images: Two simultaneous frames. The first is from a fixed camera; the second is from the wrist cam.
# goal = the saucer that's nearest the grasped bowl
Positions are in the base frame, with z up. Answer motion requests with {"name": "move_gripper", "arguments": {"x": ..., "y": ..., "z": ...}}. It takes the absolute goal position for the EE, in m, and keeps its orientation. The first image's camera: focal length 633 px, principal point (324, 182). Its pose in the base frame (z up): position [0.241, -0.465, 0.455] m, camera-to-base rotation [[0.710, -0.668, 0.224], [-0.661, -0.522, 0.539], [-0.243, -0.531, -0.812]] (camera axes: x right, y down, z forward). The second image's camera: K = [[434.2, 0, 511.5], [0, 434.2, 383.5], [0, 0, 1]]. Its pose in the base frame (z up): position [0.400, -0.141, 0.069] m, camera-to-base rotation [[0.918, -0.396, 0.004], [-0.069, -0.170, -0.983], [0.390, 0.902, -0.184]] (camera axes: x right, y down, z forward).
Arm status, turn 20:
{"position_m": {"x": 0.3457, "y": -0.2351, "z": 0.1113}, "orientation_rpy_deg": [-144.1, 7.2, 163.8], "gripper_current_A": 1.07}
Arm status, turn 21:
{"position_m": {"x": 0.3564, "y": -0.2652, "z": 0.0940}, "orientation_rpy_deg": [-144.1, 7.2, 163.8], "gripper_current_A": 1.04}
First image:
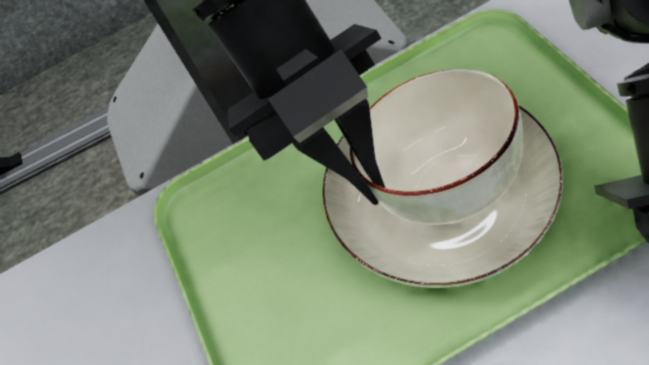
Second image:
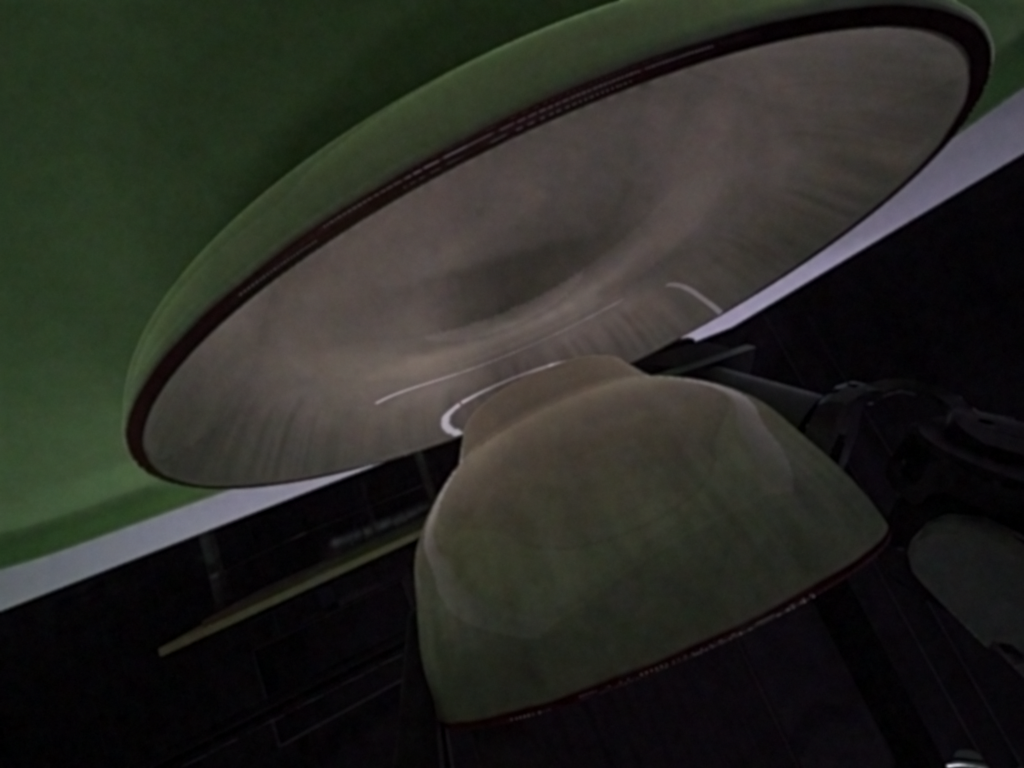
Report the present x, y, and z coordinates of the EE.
{"x": 0.3564, "y": -0.2652, "z": 0.0940}

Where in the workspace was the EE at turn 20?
{"x": 0.3457, "y": -0.2351, "z": 0.1113}

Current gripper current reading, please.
1.04 A
